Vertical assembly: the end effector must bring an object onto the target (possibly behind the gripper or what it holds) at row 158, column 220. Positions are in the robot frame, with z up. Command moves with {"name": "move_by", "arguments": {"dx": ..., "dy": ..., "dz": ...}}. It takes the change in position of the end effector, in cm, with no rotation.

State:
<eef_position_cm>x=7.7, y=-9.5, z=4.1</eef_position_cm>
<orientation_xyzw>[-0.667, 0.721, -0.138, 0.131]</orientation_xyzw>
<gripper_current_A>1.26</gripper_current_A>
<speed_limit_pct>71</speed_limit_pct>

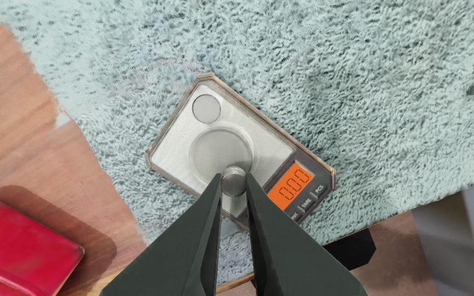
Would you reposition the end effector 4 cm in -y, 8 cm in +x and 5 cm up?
{"name": "move_by", "arguments": {"dx": 8.0, "dy": -4.0, "dz": 5.0}}
